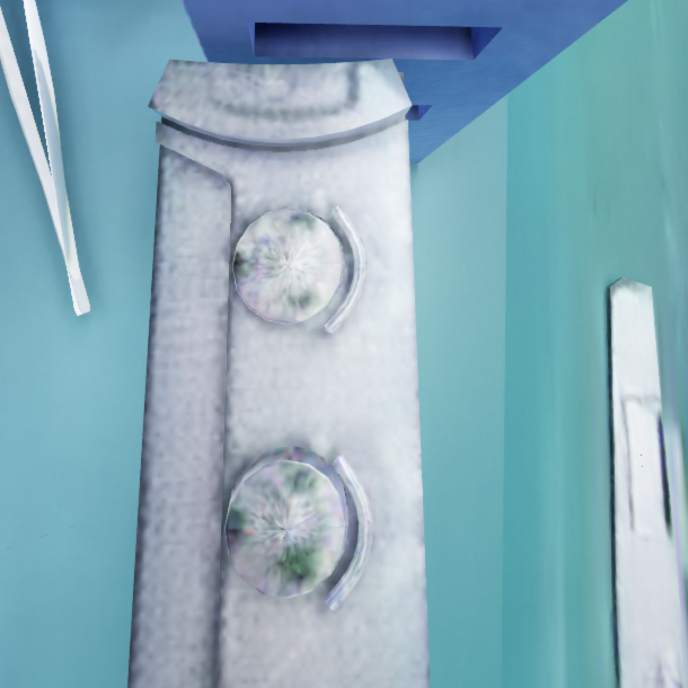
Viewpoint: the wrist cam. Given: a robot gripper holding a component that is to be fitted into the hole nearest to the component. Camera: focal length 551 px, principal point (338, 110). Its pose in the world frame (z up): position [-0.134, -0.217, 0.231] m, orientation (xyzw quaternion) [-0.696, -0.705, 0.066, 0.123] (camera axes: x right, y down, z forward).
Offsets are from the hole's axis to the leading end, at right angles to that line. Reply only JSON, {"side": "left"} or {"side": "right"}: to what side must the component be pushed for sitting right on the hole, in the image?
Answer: {"side": "right"}

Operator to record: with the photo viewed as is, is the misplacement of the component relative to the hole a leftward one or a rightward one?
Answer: Leftward

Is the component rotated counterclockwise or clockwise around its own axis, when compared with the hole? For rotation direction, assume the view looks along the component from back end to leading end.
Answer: counterclockwise

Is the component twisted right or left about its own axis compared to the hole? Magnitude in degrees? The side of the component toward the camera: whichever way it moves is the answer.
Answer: left, 3 degrees
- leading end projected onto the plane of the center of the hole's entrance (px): (284, 41)

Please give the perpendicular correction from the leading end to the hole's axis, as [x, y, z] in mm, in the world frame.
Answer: [-0.2, 14.4, 0.0]

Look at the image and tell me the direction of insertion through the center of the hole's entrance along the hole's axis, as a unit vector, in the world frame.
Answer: [-1.00, -0.02, 0.00]
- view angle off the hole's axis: 68 degrees
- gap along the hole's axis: 5.3 mm

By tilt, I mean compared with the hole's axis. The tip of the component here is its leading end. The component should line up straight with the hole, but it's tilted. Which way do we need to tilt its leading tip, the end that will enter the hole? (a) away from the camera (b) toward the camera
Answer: a
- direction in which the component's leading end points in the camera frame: [-0.01, -0.98, 0.22]

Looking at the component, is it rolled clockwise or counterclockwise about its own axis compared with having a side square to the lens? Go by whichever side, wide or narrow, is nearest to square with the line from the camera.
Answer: counterclockwise
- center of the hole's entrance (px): (371, 42)

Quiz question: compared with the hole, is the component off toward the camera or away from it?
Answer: Toward it

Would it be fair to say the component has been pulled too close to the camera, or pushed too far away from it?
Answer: pulled
